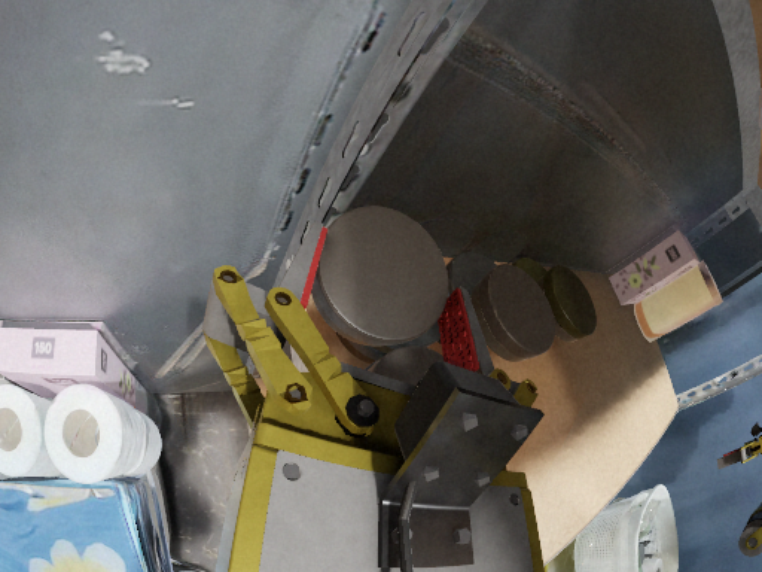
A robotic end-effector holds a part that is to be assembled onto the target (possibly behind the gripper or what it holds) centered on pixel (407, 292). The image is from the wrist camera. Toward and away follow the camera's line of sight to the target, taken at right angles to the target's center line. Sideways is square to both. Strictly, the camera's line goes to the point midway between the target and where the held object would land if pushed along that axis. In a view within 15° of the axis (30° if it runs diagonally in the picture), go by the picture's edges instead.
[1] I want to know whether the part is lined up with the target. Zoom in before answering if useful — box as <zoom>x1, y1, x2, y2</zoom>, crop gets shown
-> <zoom>120, 100, 520, 500</zoom>
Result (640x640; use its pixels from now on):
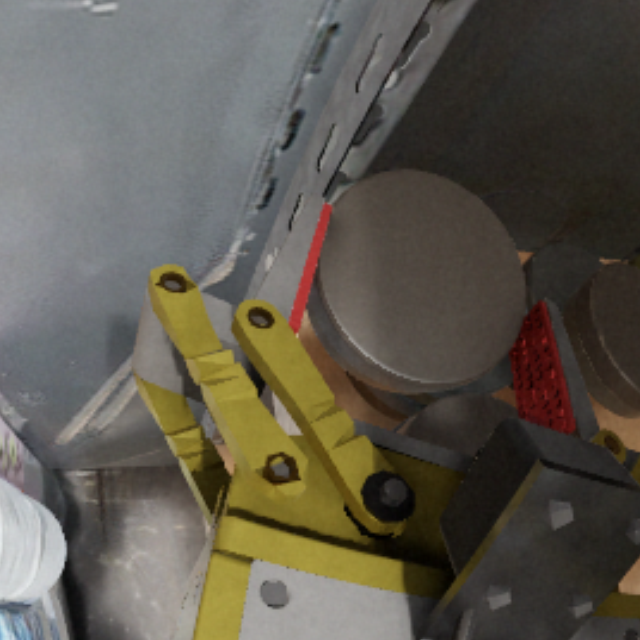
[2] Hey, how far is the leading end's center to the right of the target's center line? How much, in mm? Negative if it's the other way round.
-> -20.5
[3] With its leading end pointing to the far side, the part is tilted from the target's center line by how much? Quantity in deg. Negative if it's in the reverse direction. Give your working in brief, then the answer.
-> Leading end at [402, 293]
20 mm back along its center line: [424, 275]
If it were straight, that would be at [426, 265]
The difference has a component of 7.6 px to the near side
At about 2.12 px/mm, that's 7.6 / 2.12 = 3.6 mm
Its back end leans asin(3.6 / 20) = 10° that way, so its leading end points to the far side
=> 10
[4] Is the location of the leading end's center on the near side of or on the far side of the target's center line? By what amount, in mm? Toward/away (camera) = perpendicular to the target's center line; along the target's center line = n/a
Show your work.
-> Leading end at [402, 293], target at [460, 307]
Gap along the axis ≈ 15.4 mm
Pushed straight on, it lands at [385, 312]
Its miss has a component of 56.1 px to the near side
Scale that way ≈ 1.85 px/mm
Offset = 56.1 / 1.85 = 30.3 mm
=> 30.3 mm to the near side
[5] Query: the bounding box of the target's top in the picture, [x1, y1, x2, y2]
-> [377, 232, 532, 391]
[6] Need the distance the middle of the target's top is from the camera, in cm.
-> 23.3 cm
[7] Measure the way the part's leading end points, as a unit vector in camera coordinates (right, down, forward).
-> [-0.41, 0.30, 0.86]
